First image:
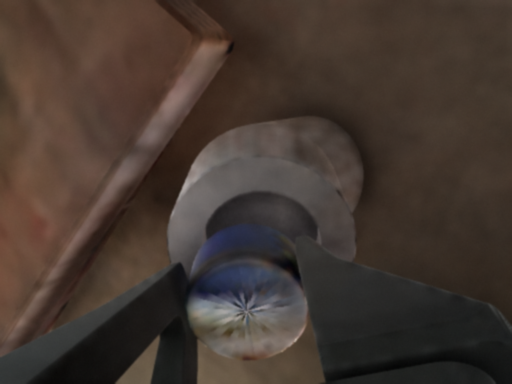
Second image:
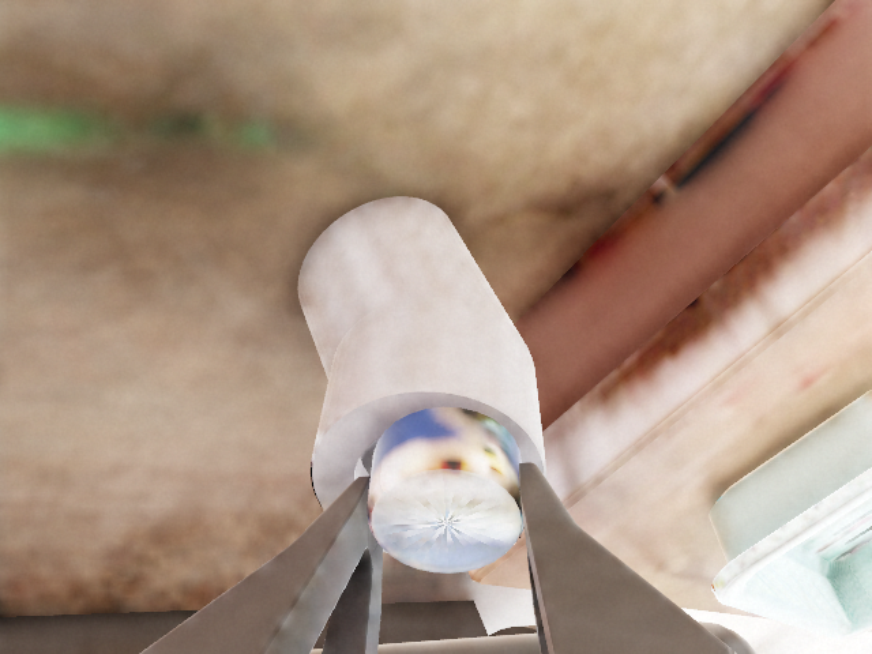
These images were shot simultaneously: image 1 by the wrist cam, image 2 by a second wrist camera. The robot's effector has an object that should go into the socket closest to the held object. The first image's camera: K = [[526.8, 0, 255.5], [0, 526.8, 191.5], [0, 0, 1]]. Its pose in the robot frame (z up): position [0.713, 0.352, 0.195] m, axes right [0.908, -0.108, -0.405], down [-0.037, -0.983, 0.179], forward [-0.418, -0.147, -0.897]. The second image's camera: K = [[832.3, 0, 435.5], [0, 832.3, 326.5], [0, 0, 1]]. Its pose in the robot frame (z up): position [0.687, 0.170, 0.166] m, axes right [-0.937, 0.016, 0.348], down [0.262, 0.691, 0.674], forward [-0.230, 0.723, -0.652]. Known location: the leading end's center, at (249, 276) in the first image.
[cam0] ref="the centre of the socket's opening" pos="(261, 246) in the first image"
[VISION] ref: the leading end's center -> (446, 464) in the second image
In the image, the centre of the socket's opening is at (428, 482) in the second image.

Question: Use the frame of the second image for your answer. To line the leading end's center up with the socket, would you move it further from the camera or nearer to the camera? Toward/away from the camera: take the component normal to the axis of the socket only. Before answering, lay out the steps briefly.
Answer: The second image: leading end at (446, 464), socket at (428, 482)
The first image: leading end at (249, 276), socket at (261, 246)
Let g be the gap along the axis, d the offset away from the second image's camera, and s the offset to the right in the second image
s ≈ 3.7 mm
In the second image it looks -3.8 mm out along the axis: 0.71 g + 0.71 d - 0.01 s = -3.8
In the first image it looks 7.7 mm out along the axis: 0.45 g - 0.89 d + 0.08 s = 7.7
Solving: g = 2.0 mm, d = -7.3 mm
Answer: Further
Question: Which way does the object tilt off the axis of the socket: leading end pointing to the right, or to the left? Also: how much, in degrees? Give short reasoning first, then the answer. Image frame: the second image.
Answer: Leading end at (446, 464)
10 mm back along its center line: (446, 500)
If it were straight, that would be at (446, 500)
The difference has a component of 0.2 px to the right
At about 5.2 px/mm, that's 0.2 / 5.2 = 0.0 mm
Its back end leans asin(0.0 / 10) = 0° that way
Answer: 0°
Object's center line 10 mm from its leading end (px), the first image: (247, 296)
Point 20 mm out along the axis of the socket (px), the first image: (260, 286)
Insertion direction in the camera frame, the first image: [0.02, -0.35, 0.94]
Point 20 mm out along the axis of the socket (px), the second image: (424, 557)
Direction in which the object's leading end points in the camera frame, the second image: [0.02, -0.56, 0.83]
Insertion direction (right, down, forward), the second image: [0.03, -0.56, 0.83]
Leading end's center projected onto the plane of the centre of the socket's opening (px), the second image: (447, 457)
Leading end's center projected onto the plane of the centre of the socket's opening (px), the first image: (249, 272)
